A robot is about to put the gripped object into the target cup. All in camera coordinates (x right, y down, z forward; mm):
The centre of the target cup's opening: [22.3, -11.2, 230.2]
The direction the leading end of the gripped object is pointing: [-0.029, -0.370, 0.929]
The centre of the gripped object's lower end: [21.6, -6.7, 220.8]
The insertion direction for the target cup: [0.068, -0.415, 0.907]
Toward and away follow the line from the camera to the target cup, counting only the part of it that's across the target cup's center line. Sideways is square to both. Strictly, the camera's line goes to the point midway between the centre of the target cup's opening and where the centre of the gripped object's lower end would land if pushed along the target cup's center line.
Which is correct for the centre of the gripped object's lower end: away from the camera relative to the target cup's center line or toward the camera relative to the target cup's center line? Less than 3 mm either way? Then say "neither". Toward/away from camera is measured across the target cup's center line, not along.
neither
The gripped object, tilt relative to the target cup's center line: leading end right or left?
left
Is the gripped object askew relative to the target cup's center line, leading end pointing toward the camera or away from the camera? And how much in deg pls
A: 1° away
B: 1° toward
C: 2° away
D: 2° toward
C
